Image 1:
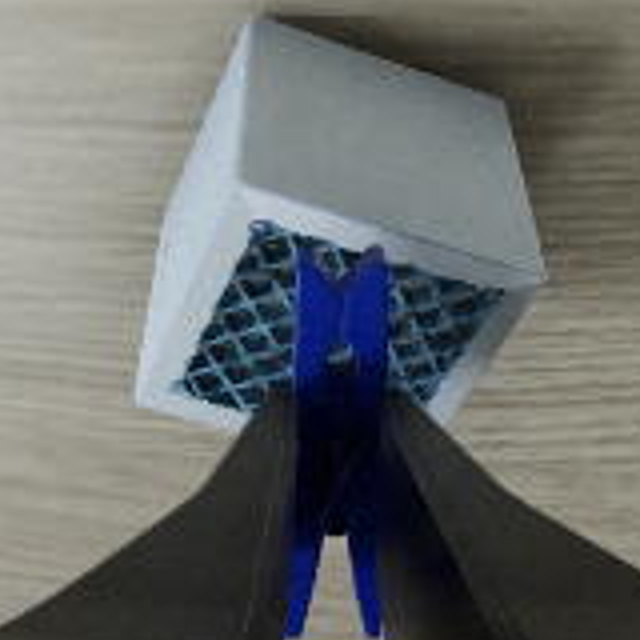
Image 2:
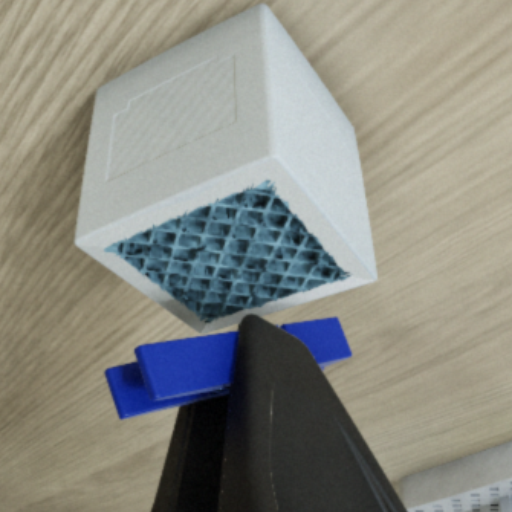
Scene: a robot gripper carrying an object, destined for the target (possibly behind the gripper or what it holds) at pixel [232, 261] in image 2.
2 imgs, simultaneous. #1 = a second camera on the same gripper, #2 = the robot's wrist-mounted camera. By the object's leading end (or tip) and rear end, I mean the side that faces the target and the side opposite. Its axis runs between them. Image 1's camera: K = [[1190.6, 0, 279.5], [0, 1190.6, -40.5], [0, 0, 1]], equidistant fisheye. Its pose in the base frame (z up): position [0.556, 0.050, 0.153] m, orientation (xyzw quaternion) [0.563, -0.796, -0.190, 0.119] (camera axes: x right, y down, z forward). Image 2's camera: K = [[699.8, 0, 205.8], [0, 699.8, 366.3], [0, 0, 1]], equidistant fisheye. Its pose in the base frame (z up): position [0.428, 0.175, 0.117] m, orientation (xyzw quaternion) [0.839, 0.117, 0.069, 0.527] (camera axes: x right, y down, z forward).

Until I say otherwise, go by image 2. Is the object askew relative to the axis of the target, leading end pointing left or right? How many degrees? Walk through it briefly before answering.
Leading end at [234, 337]
10 mm back along its center line: [255, 395]
If it were straight, that would be at [235, 394]
The difference has a component of 21.0 px right
At about 6.4 px/mm, that's 21.0 / 6.4 = 3.3 mm
Its rear end leans asin(3.3 / 10) = 19° that way, so its leading end points left
Answer: 19° left
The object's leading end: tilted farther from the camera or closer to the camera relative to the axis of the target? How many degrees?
16° closer
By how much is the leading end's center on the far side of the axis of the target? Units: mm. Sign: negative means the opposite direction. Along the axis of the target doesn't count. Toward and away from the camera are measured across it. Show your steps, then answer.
Image 2: leading end at [234, 337], target at [232, 261]
Image 1: leading end at [333, 436], target at [332, 346]
Let g be the gap along the axis, d the offset away from image 2's camera, and s the offset to the right in image 2
s ≈ 0.2 mm
In image 2 it looks 12.2 mm out along the axis: 0.82 g + 0.57 d = 12.2
In image 1 it looks 10.1 mm out along the axis: 0.7 g - 0.42 d - 0.58 s = 10.1
Solving: g = 14.7 mm, d = 0.2 mm
Answer: 0.2
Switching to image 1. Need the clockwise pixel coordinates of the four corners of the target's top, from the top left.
[233, 176], [554, 274], [411, 478], [129, 404]
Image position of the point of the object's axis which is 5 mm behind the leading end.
[334, 454]
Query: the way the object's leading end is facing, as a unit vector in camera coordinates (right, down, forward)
[0.02, -0.02, 1.00]
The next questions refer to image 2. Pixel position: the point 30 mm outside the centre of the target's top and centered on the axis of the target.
[233, 426]
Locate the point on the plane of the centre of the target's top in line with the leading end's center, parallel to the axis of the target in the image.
[233, 261]
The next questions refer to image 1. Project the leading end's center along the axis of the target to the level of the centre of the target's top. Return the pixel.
[332, 345]
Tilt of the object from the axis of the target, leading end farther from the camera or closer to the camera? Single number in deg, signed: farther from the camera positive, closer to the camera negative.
25
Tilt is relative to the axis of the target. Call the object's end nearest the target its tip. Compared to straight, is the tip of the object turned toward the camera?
No
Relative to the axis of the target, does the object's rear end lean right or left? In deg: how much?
1° right
